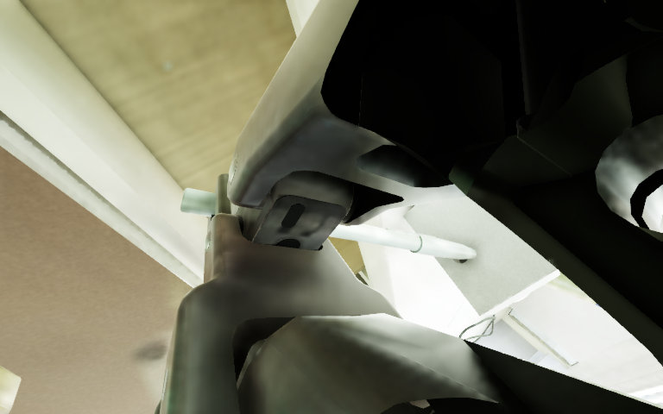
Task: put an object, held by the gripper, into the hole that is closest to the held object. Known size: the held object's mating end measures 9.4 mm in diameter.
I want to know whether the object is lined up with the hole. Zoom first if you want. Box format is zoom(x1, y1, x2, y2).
zoom(420, 210, 520, 310)
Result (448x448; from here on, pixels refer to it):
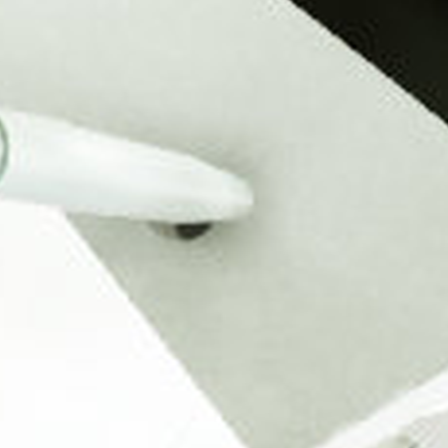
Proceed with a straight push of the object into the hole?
Not yet. Swing the object's rear end 8.8 deg toward the top of the picture and 15.2 deg nearer to the camera, pivoting on its leading end. Move the object 4.0 mm toward the bottom of the picture and 6.3 mm further from the camera. Then slide it straight in.
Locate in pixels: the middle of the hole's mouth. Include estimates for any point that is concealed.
x=177, y=204
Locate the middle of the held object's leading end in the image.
x=231, y=198
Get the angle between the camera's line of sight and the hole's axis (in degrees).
17.2
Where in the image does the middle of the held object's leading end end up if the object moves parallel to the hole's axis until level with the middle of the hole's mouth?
x=234, y=199
